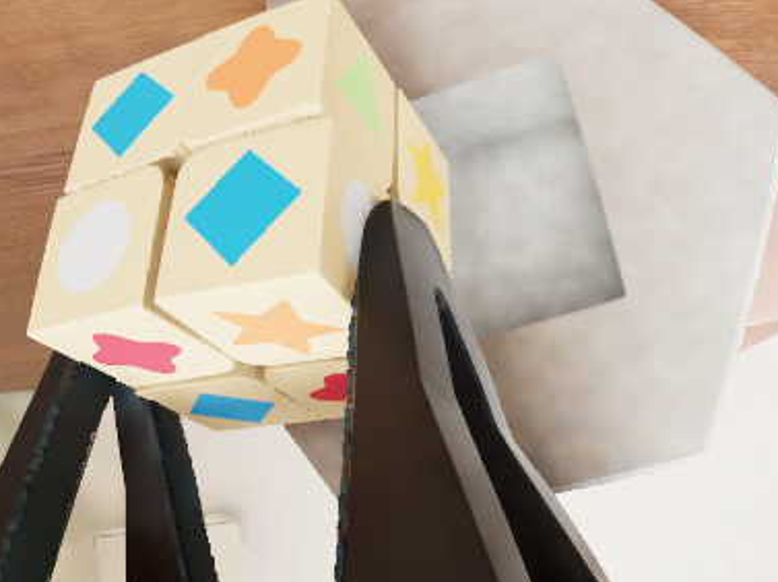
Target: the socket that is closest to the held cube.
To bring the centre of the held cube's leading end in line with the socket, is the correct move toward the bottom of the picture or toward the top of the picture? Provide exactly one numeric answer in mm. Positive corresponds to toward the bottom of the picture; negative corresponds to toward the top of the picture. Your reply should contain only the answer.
-17.8

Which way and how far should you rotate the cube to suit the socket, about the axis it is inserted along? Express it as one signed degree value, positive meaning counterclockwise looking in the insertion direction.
+5°

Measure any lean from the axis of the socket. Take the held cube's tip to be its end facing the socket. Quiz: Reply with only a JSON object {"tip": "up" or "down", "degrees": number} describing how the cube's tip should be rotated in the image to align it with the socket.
{"tip": "up", "degrees": 13}

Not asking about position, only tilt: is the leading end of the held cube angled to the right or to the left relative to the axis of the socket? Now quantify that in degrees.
Right, 1°
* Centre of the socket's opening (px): (464, 205)
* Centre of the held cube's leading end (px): (331, 297)
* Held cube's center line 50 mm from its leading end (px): (172, 155)
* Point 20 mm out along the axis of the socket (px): (428, 170)
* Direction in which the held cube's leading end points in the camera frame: [0.41, 0.43, 0.81]
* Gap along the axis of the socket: 8.3 mm
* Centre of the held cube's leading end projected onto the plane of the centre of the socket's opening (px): (350, 305)
